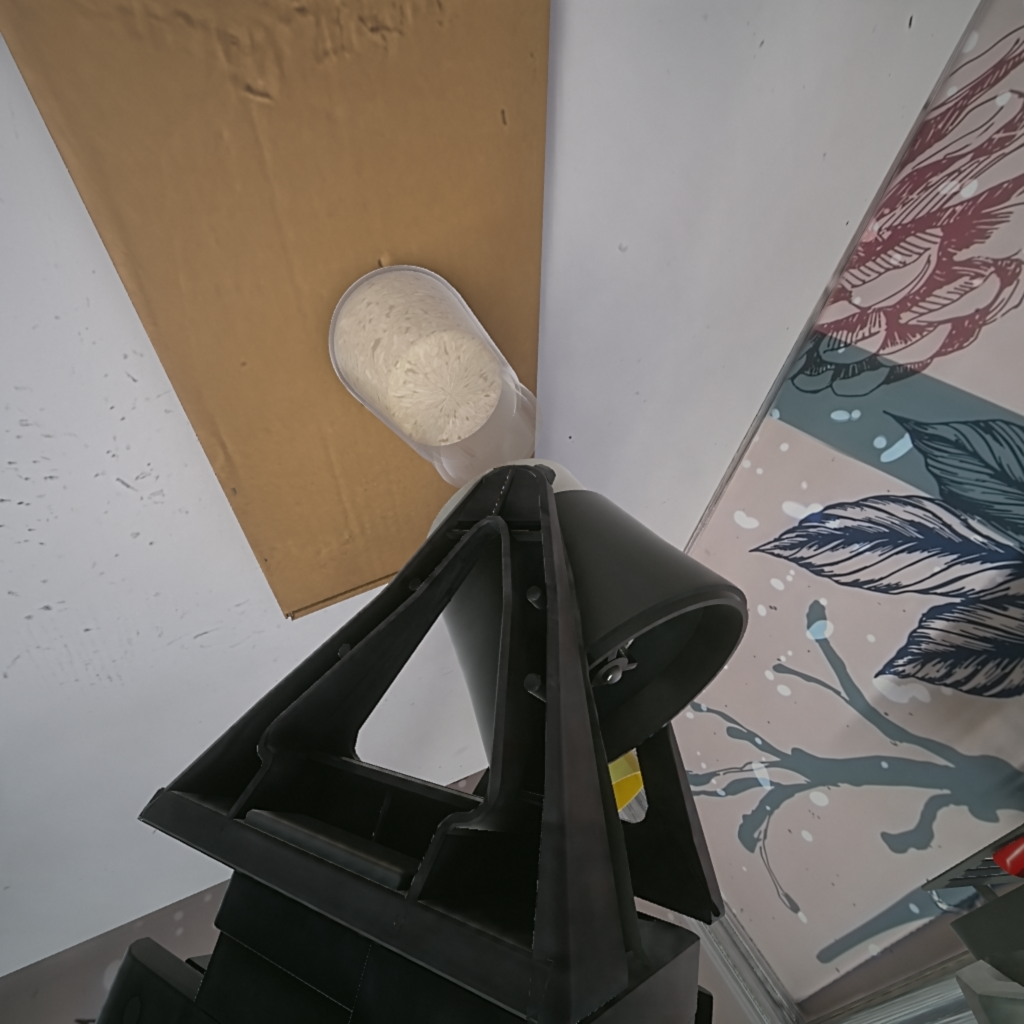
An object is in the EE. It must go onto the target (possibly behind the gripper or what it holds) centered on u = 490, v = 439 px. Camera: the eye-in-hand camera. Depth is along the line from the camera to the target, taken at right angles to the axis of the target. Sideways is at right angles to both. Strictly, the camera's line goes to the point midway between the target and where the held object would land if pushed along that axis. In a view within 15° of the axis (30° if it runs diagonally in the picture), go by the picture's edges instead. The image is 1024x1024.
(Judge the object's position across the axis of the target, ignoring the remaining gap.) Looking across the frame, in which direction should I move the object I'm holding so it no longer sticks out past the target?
To the right.
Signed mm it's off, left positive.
13.9 mm
